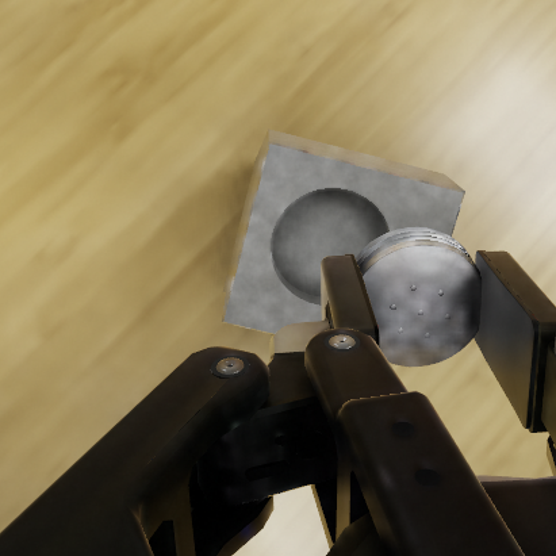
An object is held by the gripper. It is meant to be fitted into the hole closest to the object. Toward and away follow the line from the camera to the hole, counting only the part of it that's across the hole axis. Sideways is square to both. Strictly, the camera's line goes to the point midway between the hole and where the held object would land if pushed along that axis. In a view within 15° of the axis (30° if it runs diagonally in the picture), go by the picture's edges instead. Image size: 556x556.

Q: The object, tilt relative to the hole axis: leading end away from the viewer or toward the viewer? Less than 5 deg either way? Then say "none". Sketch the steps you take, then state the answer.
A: If it were straight, the object would be seen about 22° from end-on
It's seen about 30° from end-on
Its tail end leans 30 - 22 = 8° away from the viewer, so its leading end points toward the viewer
Answer: Toward

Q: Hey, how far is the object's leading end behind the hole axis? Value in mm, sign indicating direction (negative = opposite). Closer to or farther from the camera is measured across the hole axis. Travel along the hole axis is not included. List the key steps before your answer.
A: Leading end at (411, 288), hole at (331, 247)
Gap along the axis ≈ 31.4 mm
Pushed straight in, it lands at (388, 248)
Its miss has a component of 23.0 px away from the viewer
Scale that way ≈ 3.58 px/mm
Offset = 23.0 / 3.58 = 6.4 mm
Answer: 6.4
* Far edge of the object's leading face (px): (433, 342)
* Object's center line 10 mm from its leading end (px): (420, 310)
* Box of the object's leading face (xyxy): [344, 226, 477, 347]
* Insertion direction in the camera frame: [-0.01, -0.17, 0.99]
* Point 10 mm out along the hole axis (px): (334, 259)
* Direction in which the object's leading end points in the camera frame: [-0.03, -0.30, 0.95]
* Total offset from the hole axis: 15.6 mm
